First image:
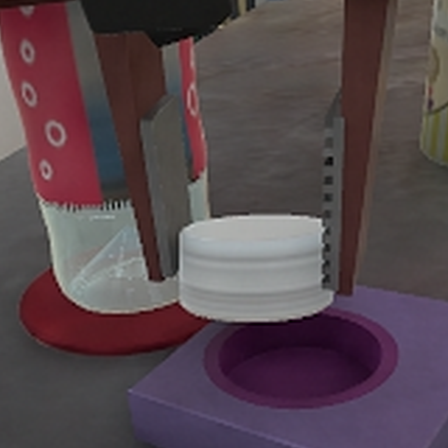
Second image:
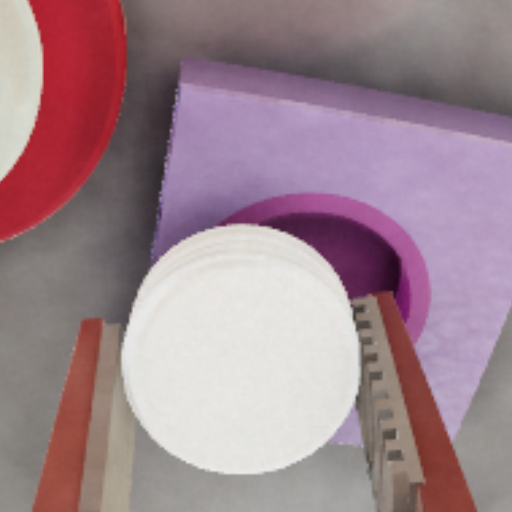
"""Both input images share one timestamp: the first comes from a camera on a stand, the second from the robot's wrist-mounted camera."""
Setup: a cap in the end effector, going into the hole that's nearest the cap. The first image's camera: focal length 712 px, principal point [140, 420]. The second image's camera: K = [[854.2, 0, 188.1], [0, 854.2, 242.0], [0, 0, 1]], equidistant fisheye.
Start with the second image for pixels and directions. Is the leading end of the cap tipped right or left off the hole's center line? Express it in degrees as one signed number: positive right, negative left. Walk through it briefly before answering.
Leading end at [242, 329]
10 mm back along its center line: [241, 352]
If it were straight, that would be at [242, 363]
The difference has a component of 0.1 px left
At about 5.85 px/mm, that's 0.1 / 5.85 = 0.0 mm
Its back end leans asin(0.0 / 10) = 0° that way
=> 0
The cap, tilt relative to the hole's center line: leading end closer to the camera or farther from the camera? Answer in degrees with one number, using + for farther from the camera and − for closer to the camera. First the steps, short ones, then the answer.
If it were straight, the cap would be seen about 35° from end-on
It's seen about 22° from end-on
Its back end leans 35 - 22 = 13° closer to the camera, so its leading end points farther from the camera
=> 13
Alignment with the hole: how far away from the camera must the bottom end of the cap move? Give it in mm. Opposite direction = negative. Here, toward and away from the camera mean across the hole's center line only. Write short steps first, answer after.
The second image: leading end at [242, 329], hole at [304, 308]
The first image: leading end at [255, 300], hole at [298, 352]
Let g be the gap along the axis, d the offset away from the second image's camera, and s the offset to the right in the second image
s ≈ -12.1 mm
In the second image it looks 2.3 mm out along the axis: 0.56 g + 0.83 d + 0.05 s = 2.3
In the first image it looks 14.1 mm out along the axis: 0.85 g - 0.52 d - 0.12 s = 14.1
Solving: g = 12.0 mm, d = -4.6 mm
=> 4.6
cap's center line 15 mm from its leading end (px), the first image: [255, 243]
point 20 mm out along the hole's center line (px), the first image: [296, 283]
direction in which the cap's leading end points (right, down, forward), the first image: [0.06, 0.91, 0.42]
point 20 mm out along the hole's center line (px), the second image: [313, 370]
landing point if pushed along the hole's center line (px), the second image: [241, 293]
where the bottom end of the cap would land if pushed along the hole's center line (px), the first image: [257, 339]
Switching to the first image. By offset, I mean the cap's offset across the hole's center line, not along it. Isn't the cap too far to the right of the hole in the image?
No
